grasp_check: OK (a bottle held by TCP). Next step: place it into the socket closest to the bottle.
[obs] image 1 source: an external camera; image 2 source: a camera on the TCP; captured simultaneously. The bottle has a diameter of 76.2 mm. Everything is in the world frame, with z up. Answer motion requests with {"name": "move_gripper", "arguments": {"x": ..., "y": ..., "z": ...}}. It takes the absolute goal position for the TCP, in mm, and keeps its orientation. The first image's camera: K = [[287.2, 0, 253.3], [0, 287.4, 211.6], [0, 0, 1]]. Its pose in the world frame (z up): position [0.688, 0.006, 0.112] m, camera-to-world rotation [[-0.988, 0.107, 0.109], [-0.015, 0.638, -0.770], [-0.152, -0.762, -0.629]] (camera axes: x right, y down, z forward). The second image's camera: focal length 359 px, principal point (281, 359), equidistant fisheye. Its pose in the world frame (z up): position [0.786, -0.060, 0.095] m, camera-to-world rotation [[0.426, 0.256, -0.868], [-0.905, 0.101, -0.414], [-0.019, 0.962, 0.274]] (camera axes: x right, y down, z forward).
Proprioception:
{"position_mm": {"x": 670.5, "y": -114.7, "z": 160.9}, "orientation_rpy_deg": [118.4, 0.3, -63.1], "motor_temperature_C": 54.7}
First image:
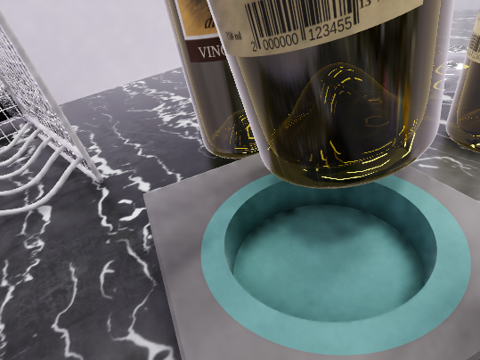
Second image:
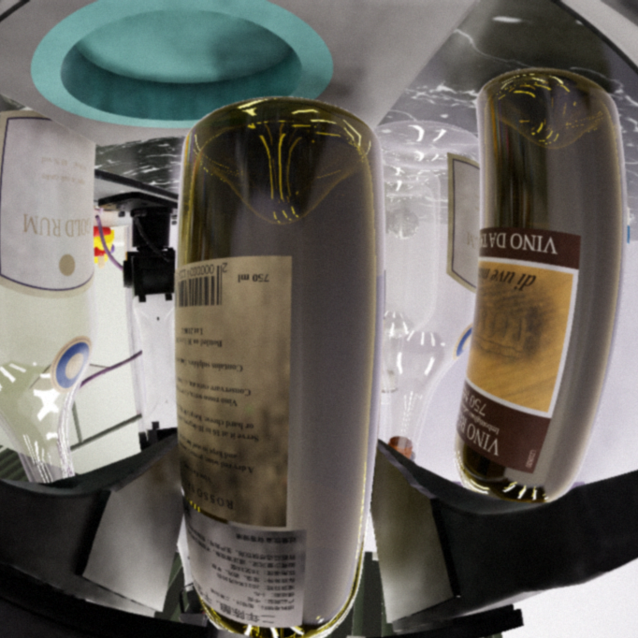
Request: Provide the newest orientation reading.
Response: [118.4, 0.3, -63.1]
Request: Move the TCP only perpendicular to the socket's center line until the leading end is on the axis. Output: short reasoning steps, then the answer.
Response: Now at {"x": 670.5, "y": -114.7, "z": 160.9}
Move by {"x": 16.3, "y": 43.8, "z": 0.0}
x: 670.5 + 16.3 = 686.8
y: -114.7 + 43.8 = -70.9
z: 160.9 + 0.0 = 160.9
So: {"name": "move_gripper", "arguments": {"x": 686.8, "y": -70.9, "z": 160.9}}
